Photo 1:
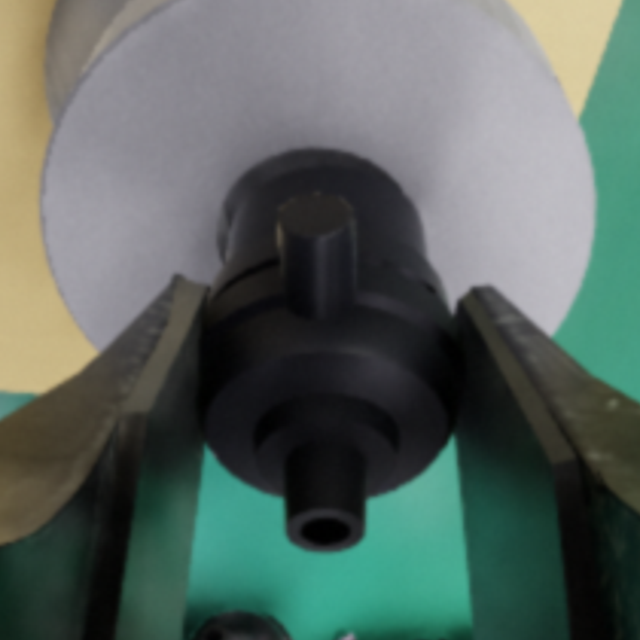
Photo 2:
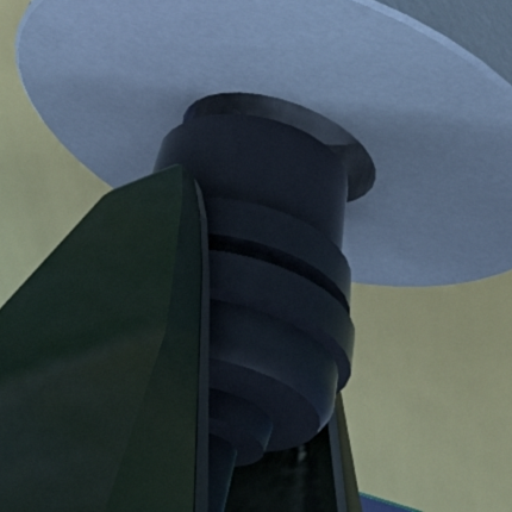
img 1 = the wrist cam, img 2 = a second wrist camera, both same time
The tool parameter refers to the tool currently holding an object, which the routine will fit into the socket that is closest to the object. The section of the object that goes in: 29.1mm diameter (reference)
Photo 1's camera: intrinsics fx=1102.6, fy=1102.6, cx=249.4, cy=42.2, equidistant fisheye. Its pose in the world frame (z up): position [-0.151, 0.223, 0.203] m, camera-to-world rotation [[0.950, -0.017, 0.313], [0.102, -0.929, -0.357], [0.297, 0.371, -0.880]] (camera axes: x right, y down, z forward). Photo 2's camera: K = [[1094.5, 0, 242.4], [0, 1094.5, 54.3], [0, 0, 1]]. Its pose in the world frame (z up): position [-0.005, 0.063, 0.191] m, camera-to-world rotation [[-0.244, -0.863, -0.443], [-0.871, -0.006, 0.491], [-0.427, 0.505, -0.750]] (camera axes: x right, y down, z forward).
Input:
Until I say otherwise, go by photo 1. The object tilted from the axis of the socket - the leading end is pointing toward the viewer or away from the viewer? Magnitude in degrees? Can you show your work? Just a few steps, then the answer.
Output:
If it were straight, the object would be seen about 31° from end-on
It's seen about 41° from end-on
Its tail end leans 41 - 31 = 10° away from the viewer, so its leading end points toward the viewer
So: Toward, 10°
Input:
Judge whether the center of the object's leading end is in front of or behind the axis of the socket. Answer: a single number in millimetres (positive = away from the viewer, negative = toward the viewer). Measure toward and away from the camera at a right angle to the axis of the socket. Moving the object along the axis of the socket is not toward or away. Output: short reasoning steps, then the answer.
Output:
Photo 1: leading end at [327, 243], socket at [316, 237]
Photo 2: leading end at [251, 173], socket at [277, 152]
Let g be the gap along the axis, d the offset away from photo 1's camera, and s the offset to the right in photo 1
s ≈ 1.7 mm
In photo 1 it looks 0.8 mm out along the axis: 0.51 g + 0.86 d - 0.01 s = 0.8
In photo 2 it looks 4.2 mm out along the axis: 0.88 g - 0.29 d - 0.37 s = 4.2
Solving: g = 4.9 mm, d = -1.9 mm
So: -1.9
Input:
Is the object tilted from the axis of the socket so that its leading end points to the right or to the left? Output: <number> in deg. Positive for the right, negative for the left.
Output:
-1
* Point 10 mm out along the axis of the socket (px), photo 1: [314, 273]
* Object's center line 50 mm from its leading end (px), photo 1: [325, 528]
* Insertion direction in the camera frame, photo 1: [0.07, -0.35, 0.93]
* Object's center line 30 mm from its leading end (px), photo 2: [213, 363]
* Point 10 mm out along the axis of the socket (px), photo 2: [257, 209]
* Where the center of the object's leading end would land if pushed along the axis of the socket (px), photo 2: [261, 145]
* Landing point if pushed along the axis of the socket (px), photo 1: [327, 227]
